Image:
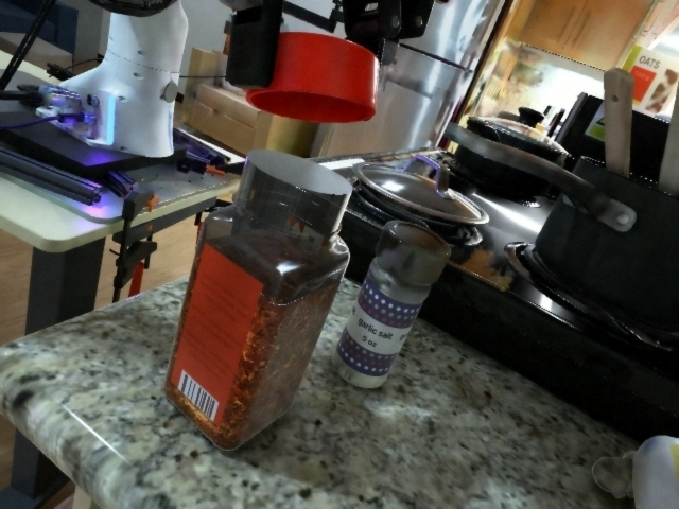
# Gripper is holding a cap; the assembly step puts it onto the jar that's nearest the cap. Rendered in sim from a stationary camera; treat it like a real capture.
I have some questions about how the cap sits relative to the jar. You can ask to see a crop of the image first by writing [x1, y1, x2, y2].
[160, 60, 390, 290]
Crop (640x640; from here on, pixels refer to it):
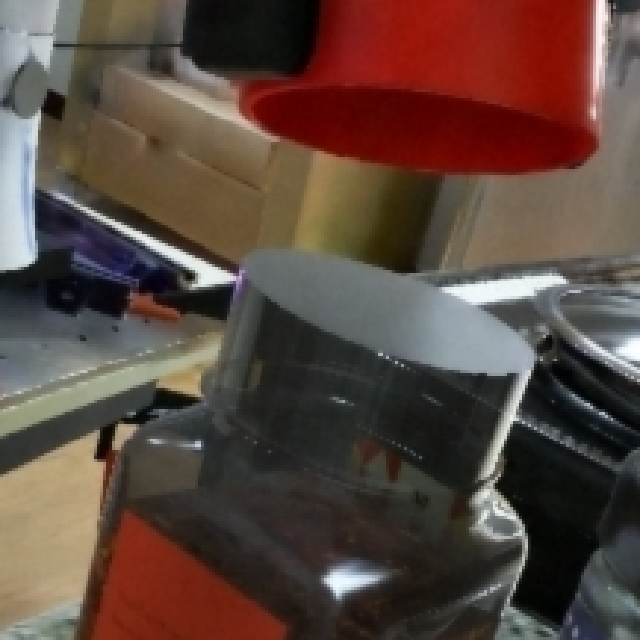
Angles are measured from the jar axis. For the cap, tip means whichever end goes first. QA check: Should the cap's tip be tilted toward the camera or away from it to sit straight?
The tip should be tilted 19° away from the camera.
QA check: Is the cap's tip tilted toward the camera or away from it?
The tip is tilted 19° toward the camera.
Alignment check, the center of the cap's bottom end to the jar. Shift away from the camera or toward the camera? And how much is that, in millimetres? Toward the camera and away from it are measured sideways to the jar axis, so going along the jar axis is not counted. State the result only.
0.3 mm away
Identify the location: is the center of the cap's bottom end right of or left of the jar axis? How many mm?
3.8 mm left
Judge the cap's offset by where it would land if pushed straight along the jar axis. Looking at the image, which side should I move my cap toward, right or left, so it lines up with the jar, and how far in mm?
Right, 3.8 mm
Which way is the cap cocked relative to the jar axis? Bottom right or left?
Right
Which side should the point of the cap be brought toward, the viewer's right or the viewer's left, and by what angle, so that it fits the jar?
The viewer's left, 12°
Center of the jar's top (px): (392, 307)
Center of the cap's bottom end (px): (419, 138)
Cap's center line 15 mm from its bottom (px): (429, 38)
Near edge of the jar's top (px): (380, 351)
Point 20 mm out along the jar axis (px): (429, 188)
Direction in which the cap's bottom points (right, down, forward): [-0.10, 0.99, 0.10]
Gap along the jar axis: 26.7 mm
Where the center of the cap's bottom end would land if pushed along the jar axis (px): (370, 300)
